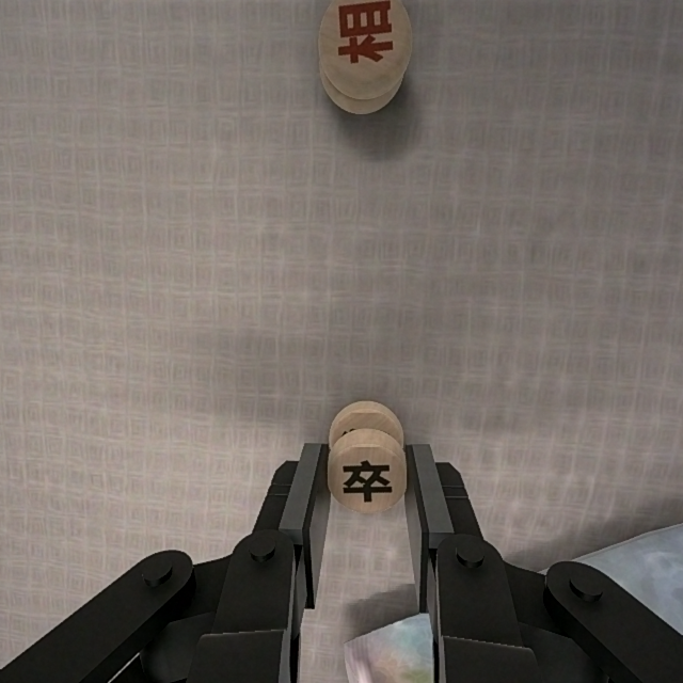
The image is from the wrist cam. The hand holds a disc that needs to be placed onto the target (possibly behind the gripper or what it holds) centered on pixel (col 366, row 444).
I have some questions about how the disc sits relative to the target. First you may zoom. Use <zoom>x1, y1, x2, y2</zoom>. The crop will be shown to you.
<zoom>290, 380, 460, 550</zoom>
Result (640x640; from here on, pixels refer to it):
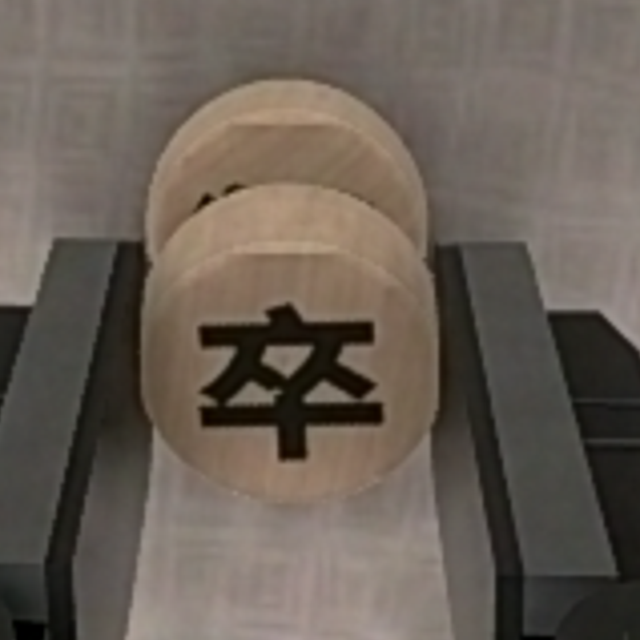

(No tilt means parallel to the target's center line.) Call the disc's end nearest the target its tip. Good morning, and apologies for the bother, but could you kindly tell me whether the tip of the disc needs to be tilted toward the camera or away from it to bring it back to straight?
Away

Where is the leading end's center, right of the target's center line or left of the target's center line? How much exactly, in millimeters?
Right, 0.5 mm

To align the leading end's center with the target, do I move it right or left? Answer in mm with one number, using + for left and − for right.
0.5

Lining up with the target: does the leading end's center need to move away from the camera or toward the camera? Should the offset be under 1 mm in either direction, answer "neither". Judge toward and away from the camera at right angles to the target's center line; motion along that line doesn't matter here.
Toward

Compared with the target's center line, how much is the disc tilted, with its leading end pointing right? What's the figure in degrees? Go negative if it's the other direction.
0
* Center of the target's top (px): x=285, y=245
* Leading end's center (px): x=290, y=303
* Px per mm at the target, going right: 11.8
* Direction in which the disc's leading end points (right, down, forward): [0.07, -0.30, 0.95]
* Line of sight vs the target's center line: 23°
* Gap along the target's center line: 4.4 mm
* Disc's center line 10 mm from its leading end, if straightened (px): x=289, y=360
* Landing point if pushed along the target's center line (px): x=290, y=280
